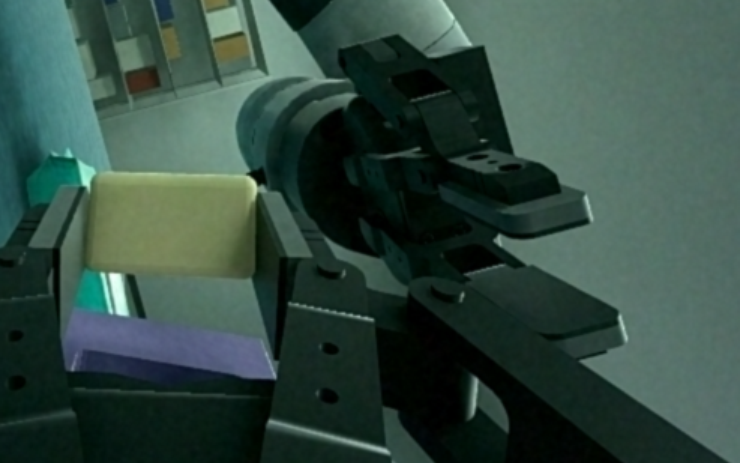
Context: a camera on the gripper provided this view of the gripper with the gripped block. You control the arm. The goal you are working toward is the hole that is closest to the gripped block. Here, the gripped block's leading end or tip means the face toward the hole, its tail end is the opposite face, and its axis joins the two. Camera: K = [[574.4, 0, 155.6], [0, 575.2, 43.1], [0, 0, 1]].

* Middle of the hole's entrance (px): x=161, y=379
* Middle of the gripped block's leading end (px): x=169, y=272
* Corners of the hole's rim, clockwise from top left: x=77, y=347, x=244, y=376, x=255, y=415, x=67, y=383
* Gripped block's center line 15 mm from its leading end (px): x=170, y=211
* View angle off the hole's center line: 63 degrees
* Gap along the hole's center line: 27 mm
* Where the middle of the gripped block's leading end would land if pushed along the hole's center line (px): x=152, y=378
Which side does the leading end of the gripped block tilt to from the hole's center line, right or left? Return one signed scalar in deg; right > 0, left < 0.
+9
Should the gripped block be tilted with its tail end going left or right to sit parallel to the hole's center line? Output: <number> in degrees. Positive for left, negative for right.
-9
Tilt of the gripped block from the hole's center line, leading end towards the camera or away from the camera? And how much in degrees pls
9 degrees towards
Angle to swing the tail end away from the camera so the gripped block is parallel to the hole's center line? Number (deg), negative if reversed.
-9
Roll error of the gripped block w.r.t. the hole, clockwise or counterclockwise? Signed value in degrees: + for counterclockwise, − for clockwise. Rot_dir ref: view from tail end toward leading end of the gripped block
-8
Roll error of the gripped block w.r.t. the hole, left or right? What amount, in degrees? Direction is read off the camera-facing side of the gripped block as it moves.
8 degrees left
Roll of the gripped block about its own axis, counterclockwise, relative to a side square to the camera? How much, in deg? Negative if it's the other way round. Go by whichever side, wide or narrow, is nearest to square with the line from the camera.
-6
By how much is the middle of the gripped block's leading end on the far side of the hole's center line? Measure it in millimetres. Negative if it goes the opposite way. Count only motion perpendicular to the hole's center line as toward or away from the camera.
0
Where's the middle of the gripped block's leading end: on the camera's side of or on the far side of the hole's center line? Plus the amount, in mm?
0 mm
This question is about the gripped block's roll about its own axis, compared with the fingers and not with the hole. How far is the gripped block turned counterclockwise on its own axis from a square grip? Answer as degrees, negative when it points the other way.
-6
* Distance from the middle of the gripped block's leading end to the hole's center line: 2 mm
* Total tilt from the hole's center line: 13 degrees
